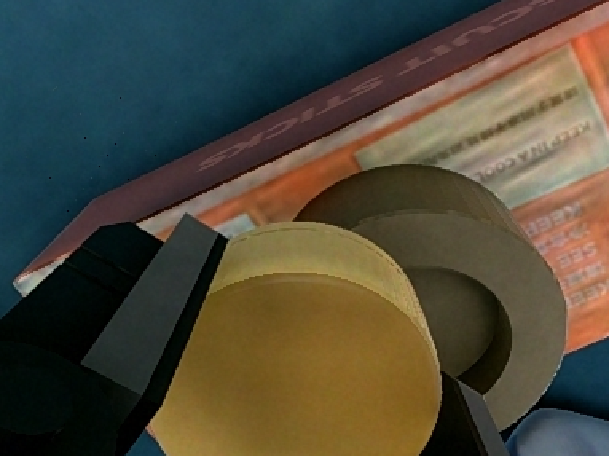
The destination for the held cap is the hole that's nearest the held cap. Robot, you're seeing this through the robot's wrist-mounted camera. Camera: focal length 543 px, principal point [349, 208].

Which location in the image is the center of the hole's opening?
[415, 349]
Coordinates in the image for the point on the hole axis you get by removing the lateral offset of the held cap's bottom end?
[432, 430]
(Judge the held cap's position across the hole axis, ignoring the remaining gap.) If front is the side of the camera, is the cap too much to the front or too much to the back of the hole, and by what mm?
Too much to the front, 23.1 mm.
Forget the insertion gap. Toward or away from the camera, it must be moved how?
Away from the camera
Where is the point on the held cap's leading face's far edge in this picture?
[313, 435]
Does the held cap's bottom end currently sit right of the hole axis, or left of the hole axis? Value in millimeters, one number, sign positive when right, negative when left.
-21.0
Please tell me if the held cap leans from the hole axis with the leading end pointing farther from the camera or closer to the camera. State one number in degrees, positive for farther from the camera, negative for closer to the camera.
6
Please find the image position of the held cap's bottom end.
[299, 336]
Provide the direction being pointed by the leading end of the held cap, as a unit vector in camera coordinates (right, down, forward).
[-0.06, -0.32, 0.95]
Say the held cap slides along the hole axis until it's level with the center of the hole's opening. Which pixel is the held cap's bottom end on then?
[305, 266]
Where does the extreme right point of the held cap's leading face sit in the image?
[421, 323]
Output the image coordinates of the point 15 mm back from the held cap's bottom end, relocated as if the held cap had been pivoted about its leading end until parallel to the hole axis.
[293, 405]
